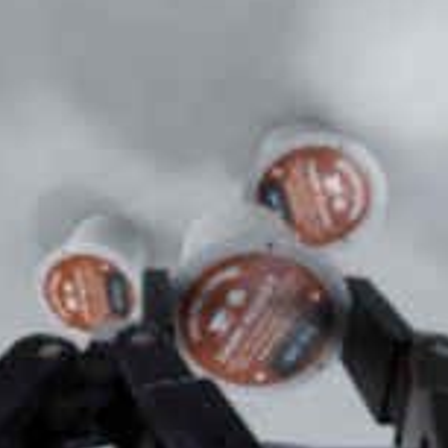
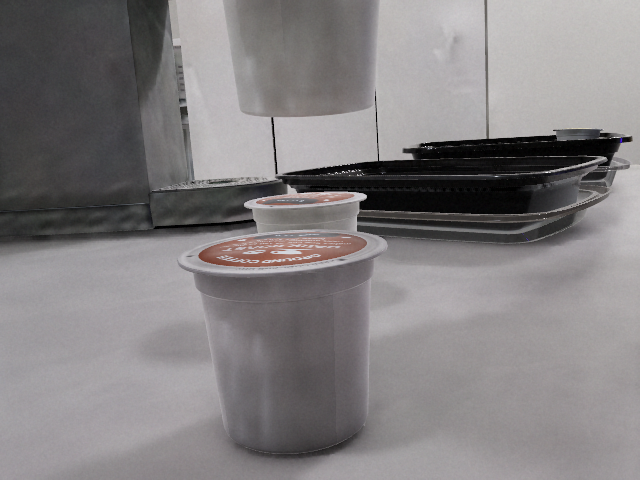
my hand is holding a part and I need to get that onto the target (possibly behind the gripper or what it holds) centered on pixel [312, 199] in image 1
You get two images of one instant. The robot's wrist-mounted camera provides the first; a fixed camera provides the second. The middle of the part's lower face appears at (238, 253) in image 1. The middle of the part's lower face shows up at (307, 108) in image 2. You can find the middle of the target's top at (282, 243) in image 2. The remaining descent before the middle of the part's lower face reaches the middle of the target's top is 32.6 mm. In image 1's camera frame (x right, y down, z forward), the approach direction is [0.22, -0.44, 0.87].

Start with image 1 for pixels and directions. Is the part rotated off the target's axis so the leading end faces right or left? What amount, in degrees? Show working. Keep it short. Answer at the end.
Leading end at (238, 253)
30 mm back along its center line: (248, 295)
If it were straight, that would be at (235, 303)
The difference has a component of 13.6 px right
At about 3.52 px/mm, that's 13.6 / 3.52 = 3.9 mm
Its tail end leans asin(3.9 / 30) = 7° that way, so its leading end points left
So: 7 degrees left

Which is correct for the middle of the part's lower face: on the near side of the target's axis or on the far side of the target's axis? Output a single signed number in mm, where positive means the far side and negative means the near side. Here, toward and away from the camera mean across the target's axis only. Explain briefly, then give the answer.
Image 1: leading end at (238, 253), target at (312, 199)
Image 2: leading end at (307, 108), target at (282, 243)
Let g be the gap along the axis, d the offset away from image 1's camera, and s the offset to the right in image 1
s ≈ -26.3 mm
In image 1 it looks 13.1 mm out along the axis: 0.42 g + 0.9 d + 0.12 s = 13.1
In image 2 it looks 36.5 mm out along the axis: 0.98 g + 0.09 d - 0.16 s = 36.5
Solving: g = 32.7 mm, d = 2.8 mm
So: +2.8

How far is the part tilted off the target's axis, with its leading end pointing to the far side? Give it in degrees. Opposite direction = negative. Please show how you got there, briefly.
If it were straight, the part would be seen about 29° from end-on
It's seen about 25° from end-on
Its tail end leans 29 - 25 = 4° to the near side, so its leading end points to the far side
So: +4

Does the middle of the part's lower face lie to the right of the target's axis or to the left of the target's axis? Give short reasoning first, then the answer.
Leading end at (238, 253), target at (312, 199)
Gap along the axis ≈ 32.6 mm
Pushed straight on, it lands at (240, 212)
Its miss has a component of 72.8 px left
Scale that way ≈ 2.76 px/mm
Offset = 72.8 / 2.76 = 26.4 mm
So: Left
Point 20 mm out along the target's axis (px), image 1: (317, 223)
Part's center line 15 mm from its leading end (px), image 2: (304, 51)
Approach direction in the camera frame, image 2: [0.07, 0.98, 0.18]
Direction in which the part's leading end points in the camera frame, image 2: [0.05, 0.94, 0.33]
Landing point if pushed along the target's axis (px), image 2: (315, 225)
